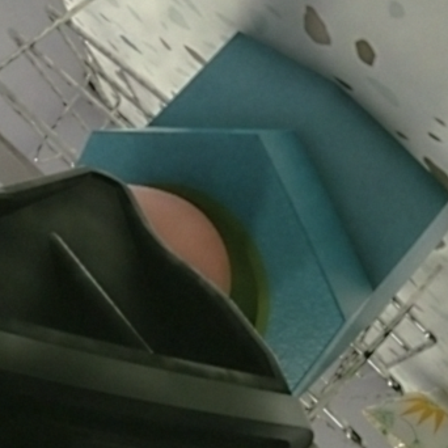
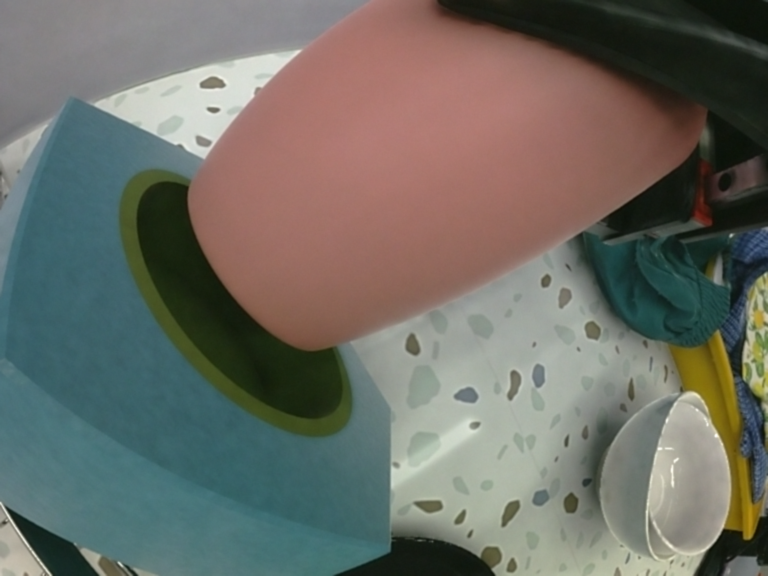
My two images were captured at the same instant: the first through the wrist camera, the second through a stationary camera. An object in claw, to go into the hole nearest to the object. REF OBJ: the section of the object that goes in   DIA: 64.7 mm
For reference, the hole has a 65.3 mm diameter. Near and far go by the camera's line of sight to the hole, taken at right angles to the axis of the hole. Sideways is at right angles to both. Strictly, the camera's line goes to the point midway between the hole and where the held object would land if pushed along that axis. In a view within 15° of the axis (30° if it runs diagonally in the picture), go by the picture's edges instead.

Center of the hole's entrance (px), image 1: (165, 294)
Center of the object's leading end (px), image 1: (158, 270)
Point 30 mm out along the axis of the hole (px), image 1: (114, 316)
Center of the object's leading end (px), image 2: (260, 261)
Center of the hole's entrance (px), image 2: (252, 289)
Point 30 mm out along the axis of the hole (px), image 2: (356, 205)
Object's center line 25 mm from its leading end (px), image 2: (343, 200)
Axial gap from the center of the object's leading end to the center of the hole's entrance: 3.4 mm
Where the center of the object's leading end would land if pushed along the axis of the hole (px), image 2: (250, 269)
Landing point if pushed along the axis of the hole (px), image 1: (163, 268)

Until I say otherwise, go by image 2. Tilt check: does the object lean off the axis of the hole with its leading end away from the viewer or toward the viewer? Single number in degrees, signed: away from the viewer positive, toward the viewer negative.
2

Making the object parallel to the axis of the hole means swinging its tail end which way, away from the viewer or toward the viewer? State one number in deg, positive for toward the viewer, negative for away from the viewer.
-2

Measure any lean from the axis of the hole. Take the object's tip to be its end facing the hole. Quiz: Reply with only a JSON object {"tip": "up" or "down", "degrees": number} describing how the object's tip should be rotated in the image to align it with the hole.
{"tip": "down", "degrees": 3}

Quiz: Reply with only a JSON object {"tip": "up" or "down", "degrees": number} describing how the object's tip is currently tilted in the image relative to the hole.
{"tip": "up", "degrees": 3}

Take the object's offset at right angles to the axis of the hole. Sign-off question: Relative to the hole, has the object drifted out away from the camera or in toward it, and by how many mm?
Out away from the camera, 7.8 mm

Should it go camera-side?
Yes.

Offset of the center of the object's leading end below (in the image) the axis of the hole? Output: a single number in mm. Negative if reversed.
-3.9

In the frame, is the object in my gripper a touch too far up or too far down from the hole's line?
up
